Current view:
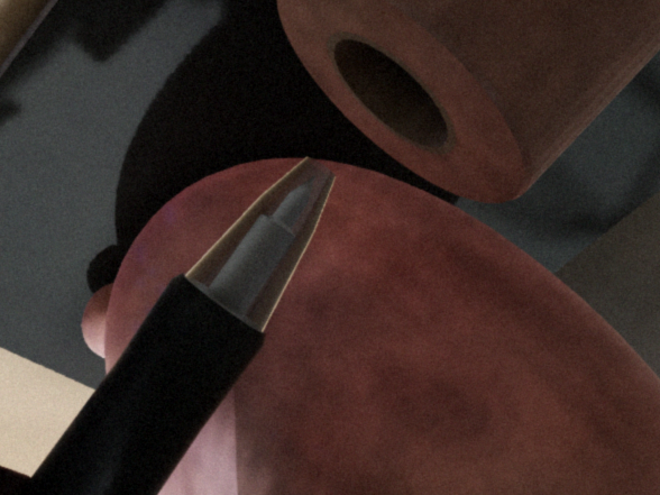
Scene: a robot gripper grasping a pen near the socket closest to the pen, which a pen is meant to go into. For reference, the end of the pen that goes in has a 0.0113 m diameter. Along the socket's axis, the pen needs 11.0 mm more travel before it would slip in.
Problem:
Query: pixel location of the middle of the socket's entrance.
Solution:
(388, 95)
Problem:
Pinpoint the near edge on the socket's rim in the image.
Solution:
(409, 73)
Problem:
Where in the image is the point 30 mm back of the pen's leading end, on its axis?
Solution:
(147, 410)
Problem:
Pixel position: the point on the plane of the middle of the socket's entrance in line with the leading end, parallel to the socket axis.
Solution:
(394, 91)
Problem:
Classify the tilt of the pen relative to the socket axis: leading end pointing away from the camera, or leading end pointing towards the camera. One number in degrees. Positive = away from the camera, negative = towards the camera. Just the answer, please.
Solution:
-1
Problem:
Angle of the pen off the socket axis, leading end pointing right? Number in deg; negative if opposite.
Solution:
-9
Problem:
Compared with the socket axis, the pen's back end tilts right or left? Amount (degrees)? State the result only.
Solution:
Right, 9°
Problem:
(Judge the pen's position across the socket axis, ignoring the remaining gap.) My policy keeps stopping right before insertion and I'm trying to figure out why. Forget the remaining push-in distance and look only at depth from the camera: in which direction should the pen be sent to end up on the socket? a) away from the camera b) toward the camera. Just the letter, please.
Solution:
a
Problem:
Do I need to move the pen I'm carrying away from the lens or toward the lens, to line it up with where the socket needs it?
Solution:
I need to move it away from the lens.
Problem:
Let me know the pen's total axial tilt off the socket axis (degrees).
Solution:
9°
